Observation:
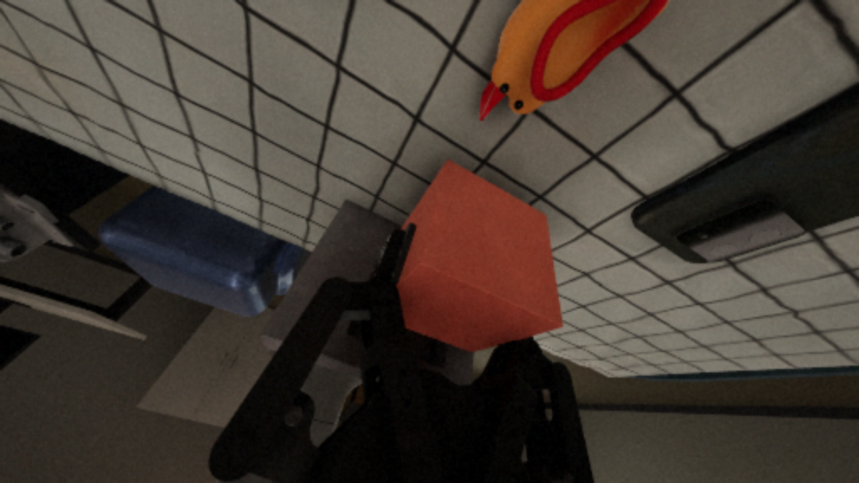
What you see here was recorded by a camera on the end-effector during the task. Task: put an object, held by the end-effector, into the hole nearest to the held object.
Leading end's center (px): [433, 285]
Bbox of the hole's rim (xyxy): [345, 244, 458, 368]
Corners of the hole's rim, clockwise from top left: [383, 244], [458, 279], [444, 368], [345, 333]
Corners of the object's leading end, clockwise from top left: [401, 226], [478, 263], [471, 353], [369, 316]
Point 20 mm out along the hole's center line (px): [422, 293]
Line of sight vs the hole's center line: 28 degrees
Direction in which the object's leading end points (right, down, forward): [-0.44, 0.50, 0.75]
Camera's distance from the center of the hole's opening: 19.3 cm

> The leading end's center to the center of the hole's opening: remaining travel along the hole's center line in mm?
Hard to tell at this size: roughly 12 to 33 mm. A closer look would help.
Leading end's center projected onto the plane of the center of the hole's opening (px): [418, 297]
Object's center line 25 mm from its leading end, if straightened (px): [451, 270]

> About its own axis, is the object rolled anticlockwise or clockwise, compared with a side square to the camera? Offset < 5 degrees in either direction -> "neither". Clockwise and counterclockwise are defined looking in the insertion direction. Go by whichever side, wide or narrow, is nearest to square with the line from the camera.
Anticlockwise

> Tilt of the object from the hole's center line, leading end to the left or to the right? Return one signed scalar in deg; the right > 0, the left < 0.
-1

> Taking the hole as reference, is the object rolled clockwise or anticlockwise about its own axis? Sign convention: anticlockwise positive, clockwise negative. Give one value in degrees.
1

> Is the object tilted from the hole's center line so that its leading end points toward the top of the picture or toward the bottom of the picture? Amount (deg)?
Down, 1 degree
